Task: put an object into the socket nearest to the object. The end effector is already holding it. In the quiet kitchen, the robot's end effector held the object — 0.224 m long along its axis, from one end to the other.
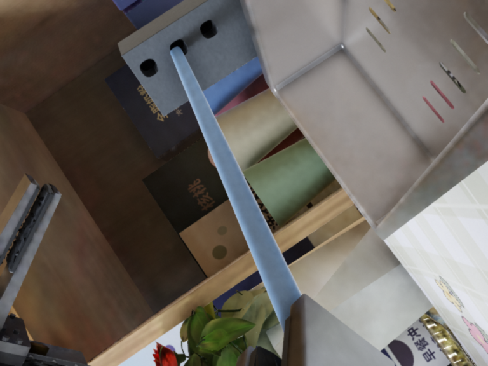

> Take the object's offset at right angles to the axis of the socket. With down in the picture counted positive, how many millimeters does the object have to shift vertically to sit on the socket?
-0.8 mm

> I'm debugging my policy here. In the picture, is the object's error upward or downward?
Downward

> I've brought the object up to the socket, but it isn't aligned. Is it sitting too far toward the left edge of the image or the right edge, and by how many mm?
The left edge, 1.6 mm

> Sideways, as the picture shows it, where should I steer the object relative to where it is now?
Further right

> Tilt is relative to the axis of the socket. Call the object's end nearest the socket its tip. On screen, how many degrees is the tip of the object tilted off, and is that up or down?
11°, up

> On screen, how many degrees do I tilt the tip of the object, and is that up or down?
11°, down
